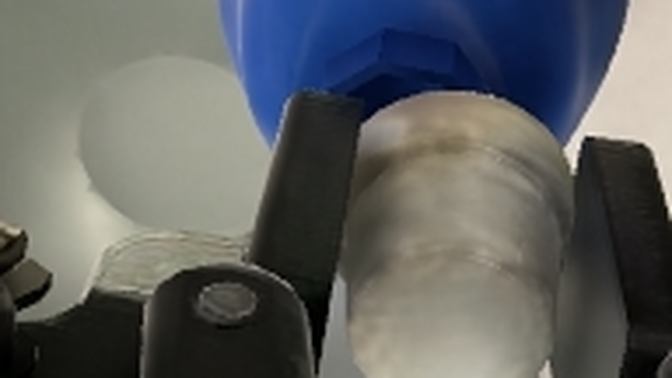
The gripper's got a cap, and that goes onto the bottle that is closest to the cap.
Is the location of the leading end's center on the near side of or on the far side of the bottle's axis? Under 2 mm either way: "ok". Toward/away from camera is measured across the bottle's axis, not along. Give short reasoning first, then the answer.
Leading end at (453, 191), bottle at (398, 145)
Gap along the axis ≈ 3.5 mm
Pushed straight on, it lands at (455, 174)
Its miss has a component of 22.2 px to the far side
Scale that way ≈ 8.24 px/mm
Offset = 22.2 / 8.24 = 2.7 mm
Answer: far side
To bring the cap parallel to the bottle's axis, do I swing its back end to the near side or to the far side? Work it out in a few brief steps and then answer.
If it were straight, the cap would be seen about 31° from end-on
It's seen about 33° from end-on
Its back end leans 33 - 31 = 2° to the far side, so its leading end points to the near side
Answer: near side
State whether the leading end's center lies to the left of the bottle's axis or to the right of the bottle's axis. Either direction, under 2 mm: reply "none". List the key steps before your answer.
Leading end at (453, 191), bottle at (398, 145)
Gap along the axis ≈ 3.5 mm
Pushed straight on, it lands at (455, 174)
Its miss has a component of 59.3 px right
Scale that way ≈ 9.54 px/mm
Offset = 59.3 / 9.54 = 6.2 mm
Answer: right
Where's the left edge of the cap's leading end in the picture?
(333, 179)
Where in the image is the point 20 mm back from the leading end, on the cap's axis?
(449, 310)
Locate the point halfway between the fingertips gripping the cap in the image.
(455, 201)
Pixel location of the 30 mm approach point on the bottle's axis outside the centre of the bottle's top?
(374, 313)
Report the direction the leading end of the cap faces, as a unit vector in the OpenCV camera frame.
[0.07, -0.47, 0.88]
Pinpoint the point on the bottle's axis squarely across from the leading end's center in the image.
(396, 162)
